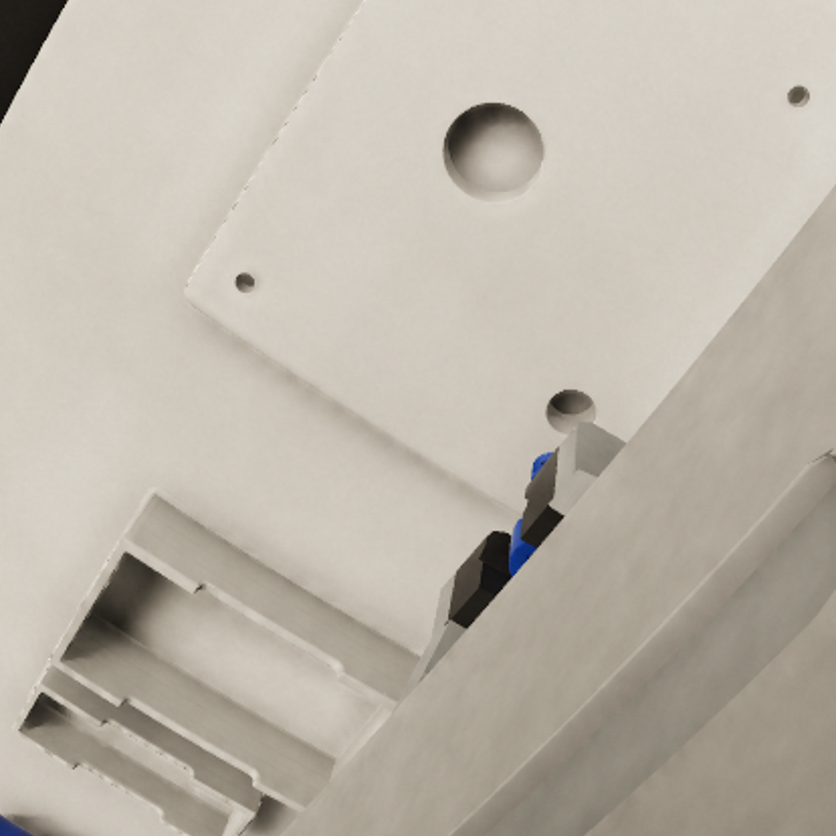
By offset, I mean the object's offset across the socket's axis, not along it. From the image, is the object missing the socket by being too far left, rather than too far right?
Yes
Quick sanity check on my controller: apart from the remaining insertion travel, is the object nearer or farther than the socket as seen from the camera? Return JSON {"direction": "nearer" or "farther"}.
{"direction": "farther"}
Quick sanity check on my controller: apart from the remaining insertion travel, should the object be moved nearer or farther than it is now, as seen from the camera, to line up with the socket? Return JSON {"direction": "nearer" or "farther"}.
{"direction": "nearer"}
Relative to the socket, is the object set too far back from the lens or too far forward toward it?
Too far back from the lens, 7.1 mm.
